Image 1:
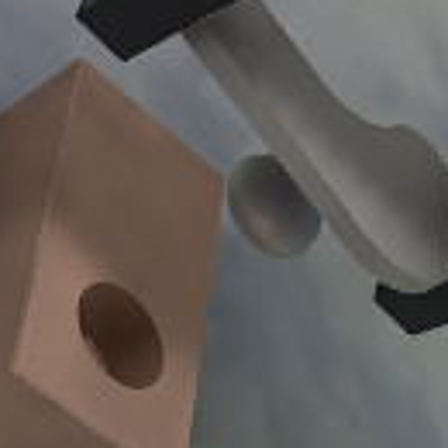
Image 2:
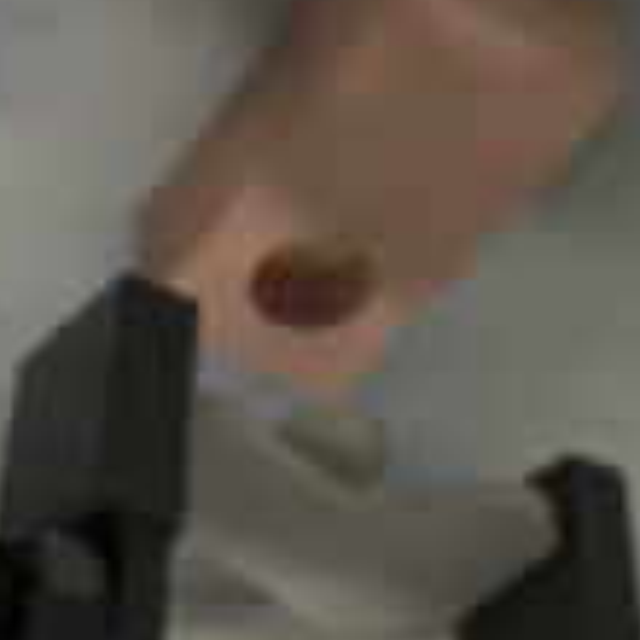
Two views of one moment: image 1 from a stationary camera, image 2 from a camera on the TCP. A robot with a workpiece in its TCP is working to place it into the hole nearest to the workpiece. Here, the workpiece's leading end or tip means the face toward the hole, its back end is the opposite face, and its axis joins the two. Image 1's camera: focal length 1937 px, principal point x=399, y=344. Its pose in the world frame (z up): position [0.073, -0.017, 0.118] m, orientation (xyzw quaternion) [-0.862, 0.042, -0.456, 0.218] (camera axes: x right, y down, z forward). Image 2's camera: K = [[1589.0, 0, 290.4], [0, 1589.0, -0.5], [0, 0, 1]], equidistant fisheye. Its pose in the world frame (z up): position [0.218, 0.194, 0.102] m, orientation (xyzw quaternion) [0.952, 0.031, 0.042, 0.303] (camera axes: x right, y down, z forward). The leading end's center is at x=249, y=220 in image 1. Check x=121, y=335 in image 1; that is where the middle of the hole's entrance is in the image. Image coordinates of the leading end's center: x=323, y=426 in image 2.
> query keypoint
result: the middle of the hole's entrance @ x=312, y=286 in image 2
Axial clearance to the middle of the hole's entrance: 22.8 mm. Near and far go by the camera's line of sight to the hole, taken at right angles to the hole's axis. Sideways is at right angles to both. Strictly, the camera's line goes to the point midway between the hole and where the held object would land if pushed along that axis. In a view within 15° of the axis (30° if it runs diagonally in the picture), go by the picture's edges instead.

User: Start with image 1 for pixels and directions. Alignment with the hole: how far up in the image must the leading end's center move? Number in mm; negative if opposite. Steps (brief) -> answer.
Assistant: Leading end at x=249, y=220, hole at x=121, y=335
Gap along the axis ≈ 22.8 mm
Pushed straight in, it lands at x=109, y=306
Its miss has a component of 31.0 px up in the image
Scale that way ≈ 8.47 px/mm
Offset = 31.0 / 8.47 = 3.7 mm
=> -3.7
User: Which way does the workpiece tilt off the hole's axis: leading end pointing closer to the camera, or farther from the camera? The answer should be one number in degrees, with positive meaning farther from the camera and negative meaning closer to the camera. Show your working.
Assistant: Leading end at x=249, y=220
10 mm back along its center line: x=316, y=180
If it were straight, that would be at x=315, y=180
The difference has a component of 0.3 px farther from the camera
At about 4.4 px/mm, that's 0.3 / 4.4 = 0.1 mm
Its back end leans asin(0.1 / 10) = 1° that way, so its leading end points closer to the camera
=> -1
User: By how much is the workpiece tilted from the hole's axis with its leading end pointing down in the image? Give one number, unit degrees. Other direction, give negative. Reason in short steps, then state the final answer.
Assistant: Leading end at x=249, y=220
10 mm back along its center line: x=316, y=180
If it were straight, that would be at x=315, y=180
The difference has a component of 0.8 px down in the image
At about 9.11 px/mm, that's 0.8 / 9.11 = 0.1 mm
Its back end leans asin(0.1 / 10) = 1° that way, so its leading end points up in the image
=> -1
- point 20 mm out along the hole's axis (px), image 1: x=244, y=261
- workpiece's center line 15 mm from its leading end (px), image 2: x=337, y=553
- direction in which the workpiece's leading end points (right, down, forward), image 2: [-0.07, -0.58, 0.81]
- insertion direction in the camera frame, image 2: [-0.06, -0.58, 0.81]
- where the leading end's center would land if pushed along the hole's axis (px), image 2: x=307, y=262
